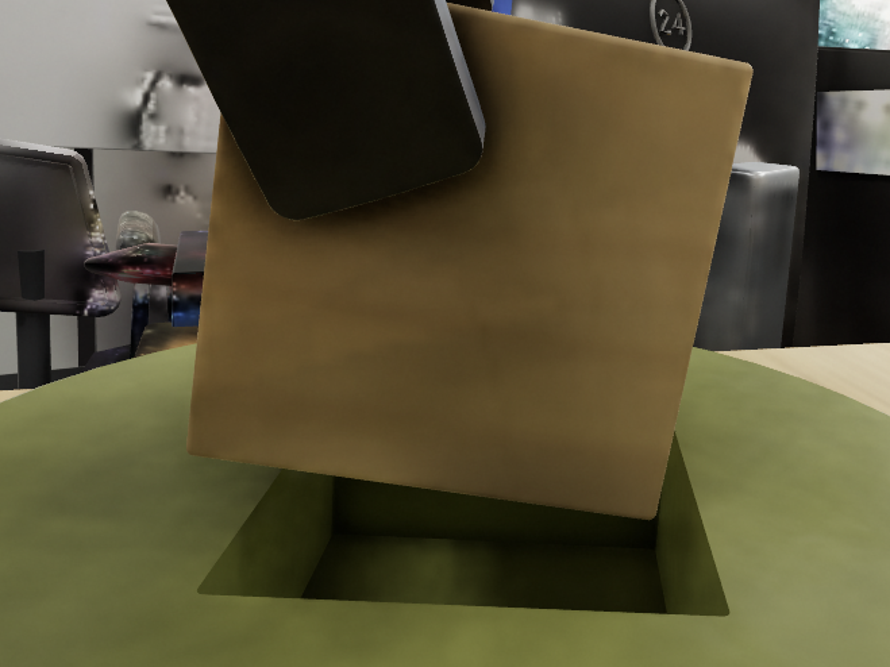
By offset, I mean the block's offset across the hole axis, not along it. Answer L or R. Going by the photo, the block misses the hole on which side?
L

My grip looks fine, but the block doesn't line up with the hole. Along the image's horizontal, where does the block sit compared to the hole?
To the left of it.

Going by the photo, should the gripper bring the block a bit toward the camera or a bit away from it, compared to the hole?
A bit toward the camera, 11 mm.

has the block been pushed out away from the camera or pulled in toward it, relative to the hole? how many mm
pushed out away from the camera, 11 mm

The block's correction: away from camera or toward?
Toward the camera.

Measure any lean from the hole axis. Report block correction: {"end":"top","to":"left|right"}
{"end":"top","to":"left"}
